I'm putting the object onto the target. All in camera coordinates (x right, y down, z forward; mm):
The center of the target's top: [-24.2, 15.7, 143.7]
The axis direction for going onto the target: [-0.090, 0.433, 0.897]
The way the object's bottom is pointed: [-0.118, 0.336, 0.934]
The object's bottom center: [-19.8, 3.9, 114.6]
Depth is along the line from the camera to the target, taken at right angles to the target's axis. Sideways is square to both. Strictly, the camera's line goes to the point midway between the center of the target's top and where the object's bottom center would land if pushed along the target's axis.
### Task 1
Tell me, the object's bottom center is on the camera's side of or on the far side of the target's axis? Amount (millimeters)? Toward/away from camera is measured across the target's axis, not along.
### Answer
Camera's side, 2.3 mm

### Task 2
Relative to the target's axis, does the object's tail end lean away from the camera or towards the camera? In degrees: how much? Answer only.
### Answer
Towards, 6.1 degrees

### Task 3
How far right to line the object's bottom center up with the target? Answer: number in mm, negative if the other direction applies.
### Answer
-1.1
